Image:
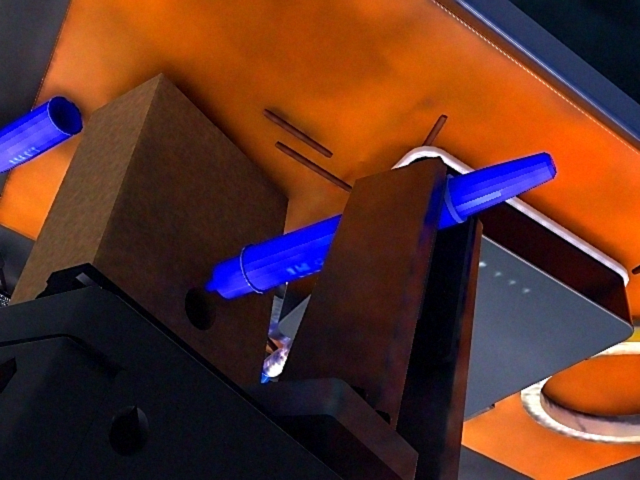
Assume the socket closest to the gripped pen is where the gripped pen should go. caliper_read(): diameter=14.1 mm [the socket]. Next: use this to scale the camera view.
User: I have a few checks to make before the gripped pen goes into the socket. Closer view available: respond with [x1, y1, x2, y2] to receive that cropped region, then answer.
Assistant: [170, 200, 350, 380]
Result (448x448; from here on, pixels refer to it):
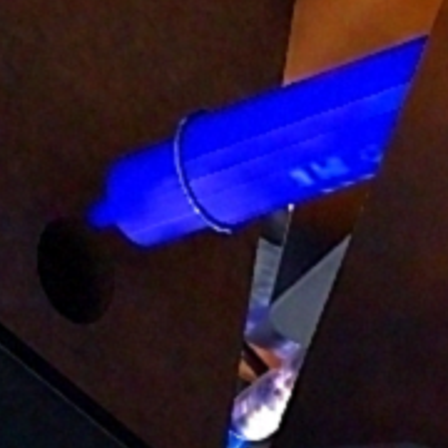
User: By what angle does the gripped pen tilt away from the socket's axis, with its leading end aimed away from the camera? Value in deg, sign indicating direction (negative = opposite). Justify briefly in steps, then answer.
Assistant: Leading end at (90, 218)
30 mm back along its center line: (279, 151)
If it were straight, that would be at (278, 158)
The difference has a component of 2.3 px away from the camera
At about 4.59 px/mm, that's 2.3 / 4.59 = 0.5 mm
Its back end leans asin(0.5 / 30) = 1° that way, so its leading end points toward the camera
=> -1
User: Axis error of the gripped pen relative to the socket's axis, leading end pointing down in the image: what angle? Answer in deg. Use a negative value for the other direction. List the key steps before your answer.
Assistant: Leading end at (90, 218)
30 mm back along its center line: (279, 151)
If it were straight, that would be at (278, 158)
The difference has a component of 5.7 px up in the image
At about 8.43 px/mm, that's 5.7 / 8.43 = 0.7 mm
Its back end leans asin(0.7 / 30) = 1° that way, so its leading end points down in the image
=> 1
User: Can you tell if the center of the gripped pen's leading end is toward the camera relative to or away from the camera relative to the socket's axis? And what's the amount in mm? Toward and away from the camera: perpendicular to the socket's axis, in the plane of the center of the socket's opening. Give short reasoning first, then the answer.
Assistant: Leading end at (90, 218), socket at (77, 269)
Gap along the axis ≈ 2.0 mm
Pushed straight in, it lands at (78, 221)
Its miss has a component of 15.4 px away from the camera
Scale that way ≈ 5.22 px/mm
Offset = 15.4 / 5.22 = 3.0 mm
=> away, 3.0 mm
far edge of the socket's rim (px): (111, 257)
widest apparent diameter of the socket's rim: 111 px
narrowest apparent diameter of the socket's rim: 74 px
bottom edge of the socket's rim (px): (93, 323)
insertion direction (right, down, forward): [-0.83, 0.27, 0.49]
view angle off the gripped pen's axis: 51°
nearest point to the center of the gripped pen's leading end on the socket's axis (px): (88, 265)
